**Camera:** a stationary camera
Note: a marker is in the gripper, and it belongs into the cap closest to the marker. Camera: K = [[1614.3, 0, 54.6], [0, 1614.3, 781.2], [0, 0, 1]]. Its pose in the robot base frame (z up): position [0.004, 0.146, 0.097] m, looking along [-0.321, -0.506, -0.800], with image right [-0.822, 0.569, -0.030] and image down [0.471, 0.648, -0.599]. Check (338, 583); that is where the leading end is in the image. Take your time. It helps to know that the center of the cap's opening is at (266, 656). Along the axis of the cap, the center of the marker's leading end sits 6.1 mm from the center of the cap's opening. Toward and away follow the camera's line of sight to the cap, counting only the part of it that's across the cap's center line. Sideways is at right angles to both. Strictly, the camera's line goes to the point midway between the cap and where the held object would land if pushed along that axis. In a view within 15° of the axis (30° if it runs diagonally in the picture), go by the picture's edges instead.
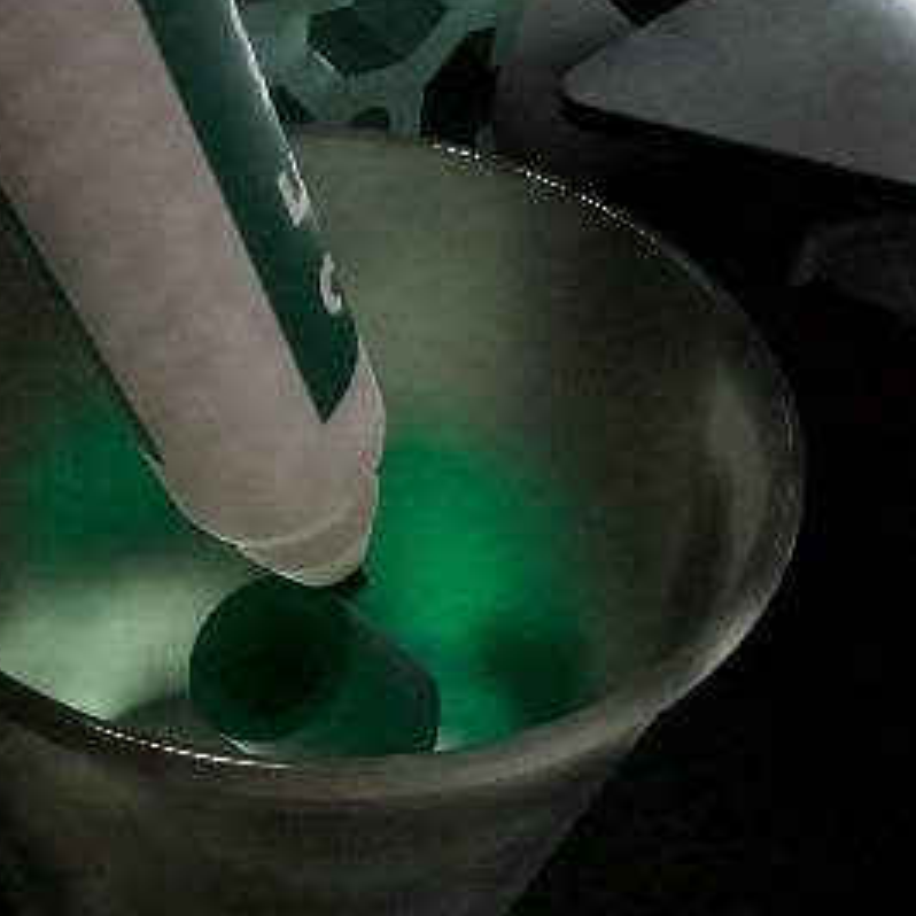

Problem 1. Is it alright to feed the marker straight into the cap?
Not yet. Tilt the marker's back end 10° down in the image and 3° away from the camera, pivoting on its leading end. Shift the marker 8.8 mm down in the image and 4.6 mm away from the camera. Then guide it straight in.

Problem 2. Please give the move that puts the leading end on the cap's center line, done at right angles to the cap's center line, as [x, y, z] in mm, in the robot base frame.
[7.1, -4.5, -5.4]

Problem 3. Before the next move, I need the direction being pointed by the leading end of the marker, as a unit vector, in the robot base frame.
[-0.40, 0.05, -0.91]
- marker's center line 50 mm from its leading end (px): (135, 169)
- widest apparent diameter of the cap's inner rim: 138 px
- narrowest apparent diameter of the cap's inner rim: 112 px
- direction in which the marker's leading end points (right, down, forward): [0.39, 0.39, 0.84]
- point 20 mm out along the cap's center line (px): (159, 568)
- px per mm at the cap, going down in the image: 11.1
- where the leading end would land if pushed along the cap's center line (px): (366, 610)
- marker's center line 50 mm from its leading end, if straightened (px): (8, 260)
